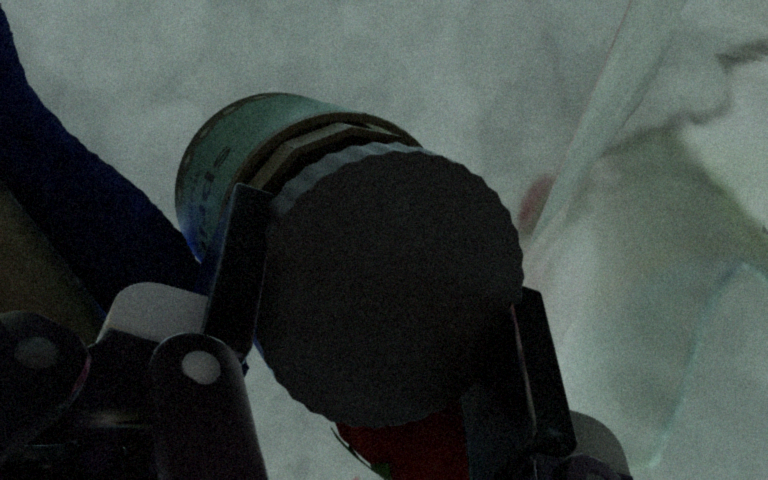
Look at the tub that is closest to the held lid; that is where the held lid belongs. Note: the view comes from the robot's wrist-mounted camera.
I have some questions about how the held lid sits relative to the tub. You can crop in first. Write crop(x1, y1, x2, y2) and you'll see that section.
crop(130, 50, 560, 480)
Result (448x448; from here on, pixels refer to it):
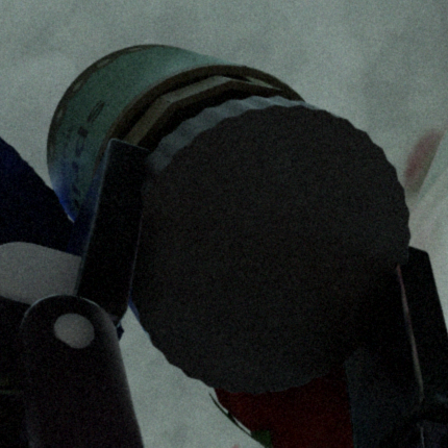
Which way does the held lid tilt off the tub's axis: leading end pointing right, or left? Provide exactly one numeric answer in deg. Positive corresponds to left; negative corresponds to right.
-4
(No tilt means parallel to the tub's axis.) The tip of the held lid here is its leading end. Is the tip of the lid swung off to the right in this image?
Yes.
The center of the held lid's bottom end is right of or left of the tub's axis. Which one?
right
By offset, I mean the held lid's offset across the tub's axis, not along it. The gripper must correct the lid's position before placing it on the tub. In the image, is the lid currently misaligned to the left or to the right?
To the right
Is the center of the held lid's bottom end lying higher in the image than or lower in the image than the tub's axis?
lower
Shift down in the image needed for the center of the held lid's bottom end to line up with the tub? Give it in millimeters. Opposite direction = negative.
-4.8
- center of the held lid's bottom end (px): (256, 237)
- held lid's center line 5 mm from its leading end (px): (267, 246)
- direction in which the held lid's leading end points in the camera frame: [-0.35, -0.25, 0.90]
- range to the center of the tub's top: 15.8 cm
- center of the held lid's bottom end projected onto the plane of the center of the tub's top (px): (241, 227)
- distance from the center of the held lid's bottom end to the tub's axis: 4.9 mm
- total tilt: 4 degrees
